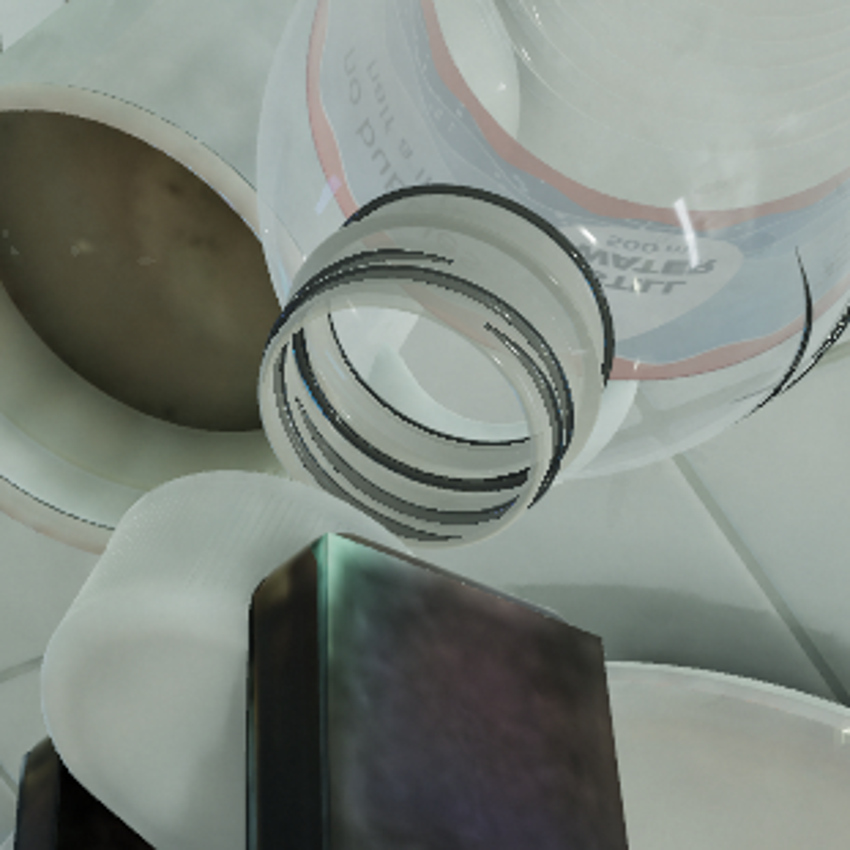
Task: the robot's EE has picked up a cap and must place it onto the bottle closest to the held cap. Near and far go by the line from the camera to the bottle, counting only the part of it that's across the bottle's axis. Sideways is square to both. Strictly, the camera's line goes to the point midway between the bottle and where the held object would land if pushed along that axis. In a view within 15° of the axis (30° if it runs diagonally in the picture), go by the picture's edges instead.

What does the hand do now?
Swing the cap's rear end 3 degrees to the left, pivoting on its leading end. Shift the cap 0.2 cm further from the camera. Then guide it straight on.
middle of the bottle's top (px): (395, 428)
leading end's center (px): (282, 621)
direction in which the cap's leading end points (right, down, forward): [0.39, -0.51, 0.77]
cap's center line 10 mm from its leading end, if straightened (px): (222, 717)
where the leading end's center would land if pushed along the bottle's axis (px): (409, 416)
